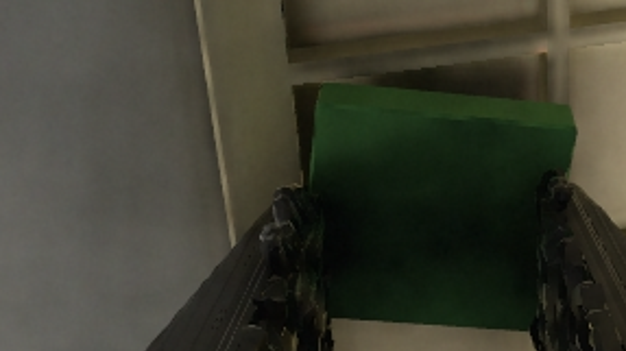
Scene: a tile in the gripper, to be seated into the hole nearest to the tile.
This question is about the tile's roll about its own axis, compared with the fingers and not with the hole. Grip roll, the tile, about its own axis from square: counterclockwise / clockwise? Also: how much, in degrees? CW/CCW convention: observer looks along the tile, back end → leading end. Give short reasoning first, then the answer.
Across its leading end, its midline runs from (311, 187) to (552, 207)
Square in the fingers, that would run from (311, 202) to (553, 193)
So it's rolled about 8° clockwise
Answer: 8 deg clockwise

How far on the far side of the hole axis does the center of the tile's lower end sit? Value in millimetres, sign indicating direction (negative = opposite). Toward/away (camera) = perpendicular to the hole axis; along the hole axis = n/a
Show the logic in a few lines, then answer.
Leading end at (433, 198), hole at (428, 179)
Gap along the axis ≈ 3.2 mm
Pushed straight in, it lands at (429, 181)
Its miss has a component of 2.4 px farther from the camera
Scale that way ≈ 7.67 px/mm
Offset = 2.4 / 7.67 = 0.3 mm
Answer: 0.3

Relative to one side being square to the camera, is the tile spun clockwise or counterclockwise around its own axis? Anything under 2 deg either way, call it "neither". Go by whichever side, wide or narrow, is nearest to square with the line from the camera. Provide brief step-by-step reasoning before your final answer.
Across its leading end, its midline runs from (311, 187) to (552, 207)
Square to the camera, that would run from (311, 200) to (553, 195)
So it's rolled about 7° clockwise
Answer: Clockwise

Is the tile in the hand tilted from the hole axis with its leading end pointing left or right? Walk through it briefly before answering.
Leading end at (433, 198)
10 mm back along its center line: (433, 260)
If it were straight, that would be at (448, 257)
The difference has a component of 14.7 px left
At about 10.41 px/mm, that's 14.7 / 10.41 = 1.4 mm
Its back end leans asin(1.4 / 10) = 8° that way, so its leading end points right
Answer: Right

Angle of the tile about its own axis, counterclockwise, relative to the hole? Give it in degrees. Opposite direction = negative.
-10

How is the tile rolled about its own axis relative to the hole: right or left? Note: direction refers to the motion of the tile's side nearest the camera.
Right
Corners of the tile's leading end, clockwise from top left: (321, 79), (572, 103), (533, 303), (303, 286)
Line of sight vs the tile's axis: 35 deg
